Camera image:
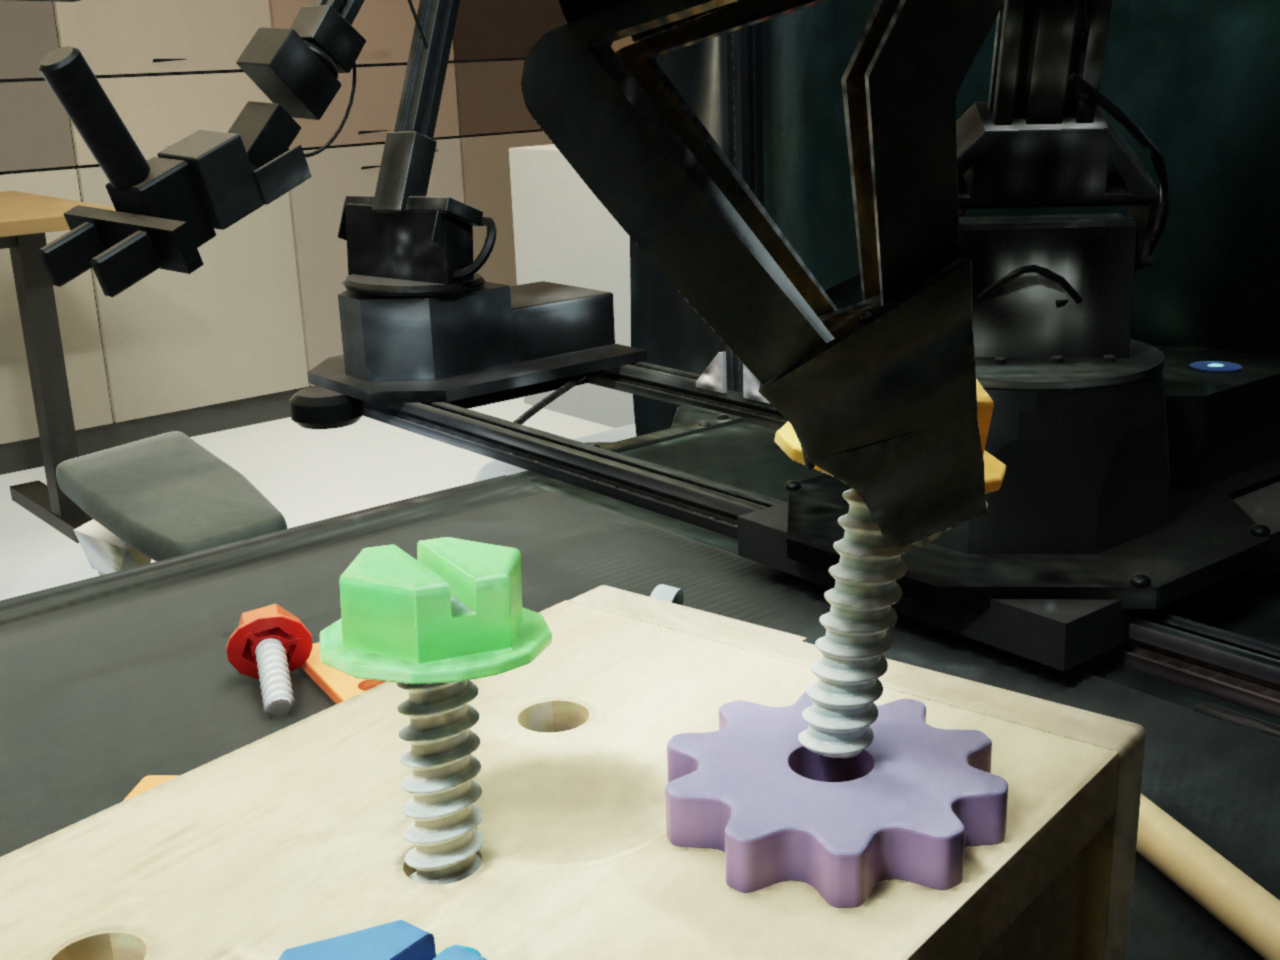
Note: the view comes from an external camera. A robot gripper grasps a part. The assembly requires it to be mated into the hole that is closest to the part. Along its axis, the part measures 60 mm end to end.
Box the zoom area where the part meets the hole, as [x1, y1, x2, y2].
[680, 510, 1010, 840]
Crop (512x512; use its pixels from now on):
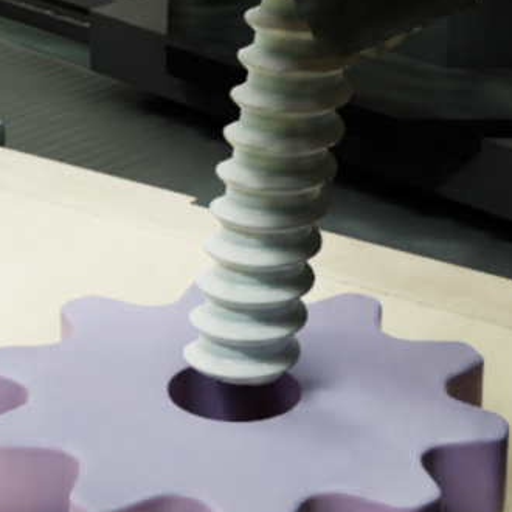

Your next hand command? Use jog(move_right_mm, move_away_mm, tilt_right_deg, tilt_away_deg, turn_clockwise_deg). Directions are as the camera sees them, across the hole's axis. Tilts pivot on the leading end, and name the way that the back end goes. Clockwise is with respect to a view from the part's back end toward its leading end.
jog(0.0, -0.3, -10, -1, 0)
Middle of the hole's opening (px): [234, 389]
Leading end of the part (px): [234, 366]
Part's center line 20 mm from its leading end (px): [269, 183]
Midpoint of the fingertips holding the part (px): [369, 6]
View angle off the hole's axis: 62°
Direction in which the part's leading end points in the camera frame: [-0.14, 0.95, 0.28]
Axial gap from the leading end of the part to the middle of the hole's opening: 2 mm
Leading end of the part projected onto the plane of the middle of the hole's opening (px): [234, 387]
